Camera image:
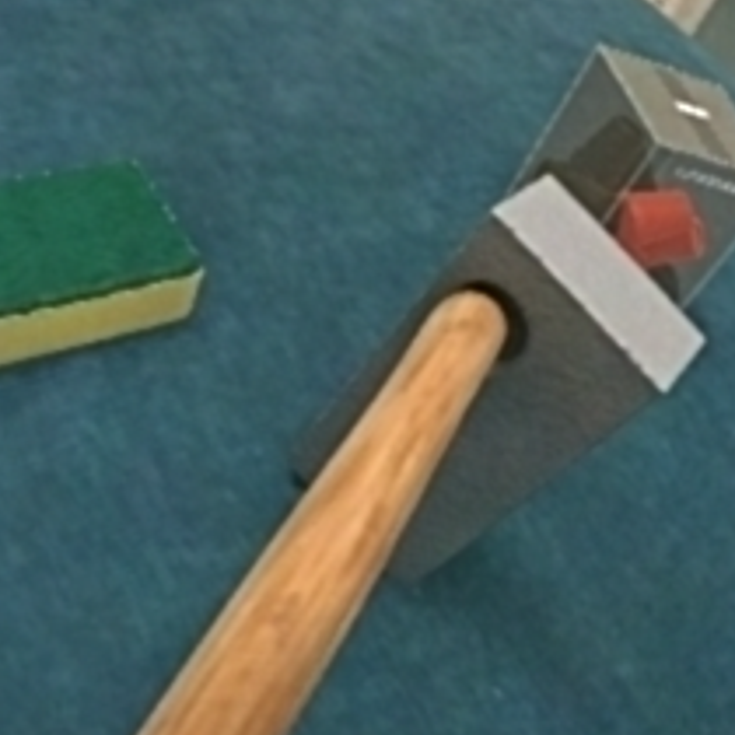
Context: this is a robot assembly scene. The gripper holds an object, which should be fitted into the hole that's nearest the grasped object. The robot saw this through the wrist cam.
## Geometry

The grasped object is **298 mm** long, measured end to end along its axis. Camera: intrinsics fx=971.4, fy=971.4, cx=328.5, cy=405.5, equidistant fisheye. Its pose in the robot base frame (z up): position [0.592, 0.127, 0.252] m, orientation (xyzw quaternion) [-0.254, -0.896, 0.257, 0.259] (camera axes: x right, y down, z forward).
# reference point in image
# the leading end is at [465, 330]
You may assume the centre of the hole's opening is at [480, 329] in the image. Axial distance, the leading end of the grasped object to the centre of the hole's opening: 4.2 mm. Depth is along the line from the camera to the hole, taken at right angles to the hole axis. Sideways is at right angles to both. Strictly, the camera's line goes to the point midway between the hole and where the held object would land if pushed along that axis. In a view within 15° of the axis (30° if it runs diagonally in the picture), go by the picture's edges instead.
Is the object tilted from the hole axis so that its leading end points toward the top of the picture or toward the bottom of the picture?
Up
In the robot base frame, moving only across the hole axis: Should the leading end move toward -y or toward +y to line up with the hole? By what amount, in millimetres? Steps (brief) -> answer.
Move toward the bottom of the picture ≈ 2.5 mm, along [-0.18, 0.95, -0.24]
Move away from the viewer ≈ -0.9 mm, along [0.04, -0.24, -0.97]
y: 2.5 × 0.95 + -0.9 × -0.24 = 2.6 mm
Final answer: 2.6 mm +y
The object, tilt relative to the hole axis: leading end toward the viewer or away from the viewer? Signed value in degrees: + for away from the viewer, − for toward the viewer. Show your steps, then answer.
Leading end at [465, 330]
50 mm back along its center line: [413, 416]
If it were straight, that would be at [360, 411]
The difference has a component of 32.1 px toward the viewer
At about 2.8 px/mm, that's 32.1 / 2.8 = 11.5 mm
Its rear end leans asin(11.5 / 50) = 13° that way, so its leading end points away from the viewer
Final answer: +13
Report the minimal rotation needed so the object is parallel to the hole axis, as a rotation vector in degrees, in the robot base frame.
[-2, 10, -13]
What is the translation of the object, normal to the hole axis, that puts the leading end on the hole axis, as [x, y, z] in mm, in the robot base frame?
[-0.5, 2.6, 0.3]
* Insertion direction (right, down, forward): [0.61, -0.45, 0.65]
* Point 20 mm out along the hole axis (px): [443, 359]
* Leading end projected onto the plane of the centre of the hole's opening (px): [473, 324]
